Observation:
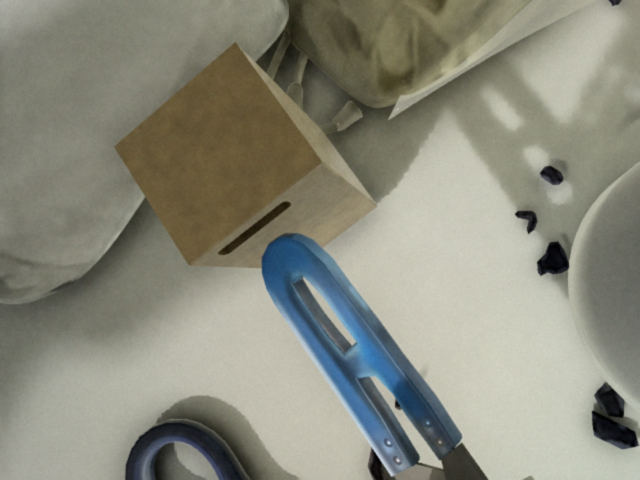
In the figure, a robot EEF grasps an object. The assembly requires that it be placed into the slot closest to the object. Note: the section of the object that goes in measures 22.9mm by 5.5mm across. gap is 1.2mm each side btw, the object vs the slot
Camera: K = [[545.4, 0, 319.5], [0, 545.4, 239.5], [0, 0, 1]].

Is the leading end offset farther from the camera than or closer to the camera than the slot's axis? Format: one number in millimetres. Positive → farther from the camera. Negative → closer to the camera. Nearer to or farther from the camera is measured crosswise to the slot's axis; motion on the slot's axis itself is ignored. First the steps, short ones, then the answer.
Leading end at [273, 240], slot at [254, 228]
Gap along the axis ≈ 7.4 mm
Pushed straight in, it lands at [259, 218]
Its miss has a component of 6.2 px closer to the camera
Scale that way ≈ 1.04 px/mm
Offset = 6.2 / 1.04 = 6.0 mm
Answer: -6.0
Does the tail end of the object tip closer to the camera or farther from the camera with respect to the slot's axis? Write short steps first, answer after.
If it were straight, the object would be seen about 76° from end-on
It's seen about 79° from end-on
Its tail end leans 79 - 76 = 3° farther from the camera, so its leading end points closer to the camera
Answer: Farther
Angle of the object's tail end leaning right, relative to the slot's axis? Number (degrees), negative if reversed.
1
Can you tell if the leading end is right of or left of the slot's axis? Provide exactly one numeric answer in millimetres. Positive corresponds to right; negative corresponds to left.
2.6
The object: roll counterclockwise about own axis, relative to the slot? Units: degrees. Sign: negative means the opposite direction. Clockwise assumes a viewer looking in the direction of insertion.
24
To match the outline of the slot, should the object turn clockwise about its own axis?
Yes
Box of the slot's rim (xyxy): [215, 200, 293, 255]
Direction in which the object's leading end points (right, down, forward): [-0.58, -0.80, 0.14]
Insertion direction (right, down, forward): [-0.56, -0.80, 0.20]
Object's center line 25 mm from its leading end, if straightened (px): [325, 316]
